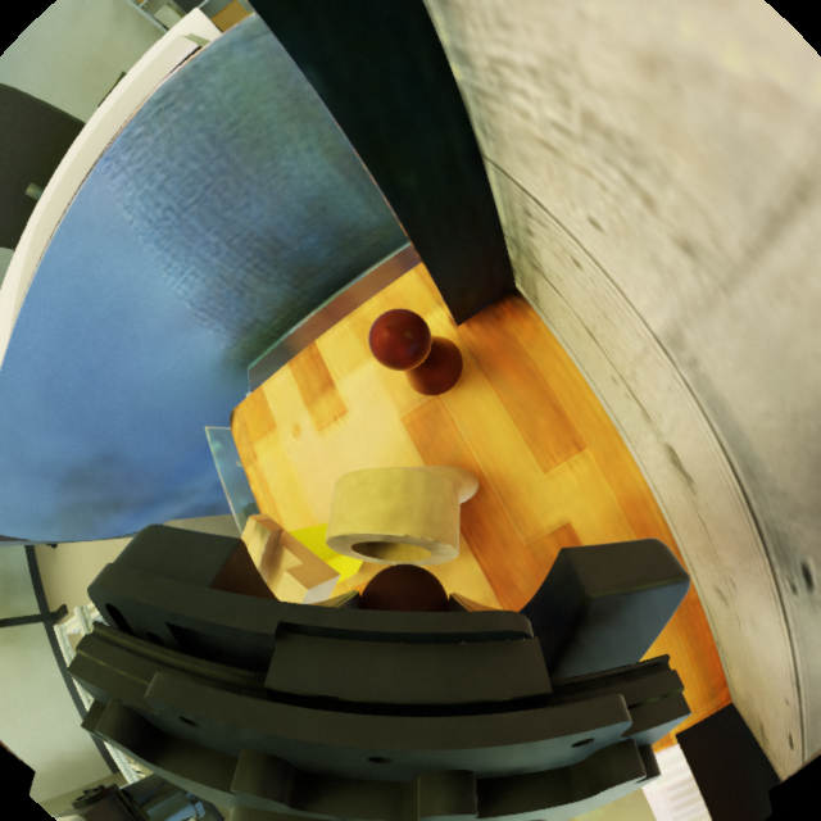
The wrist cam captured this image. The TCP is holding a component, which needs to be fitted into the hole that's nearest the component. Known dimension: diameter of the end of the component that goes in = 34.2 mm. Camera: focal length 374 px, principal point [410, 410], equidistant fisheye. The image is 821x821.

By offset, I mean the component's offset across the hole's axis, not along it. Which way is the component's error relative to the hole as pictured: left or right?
Right
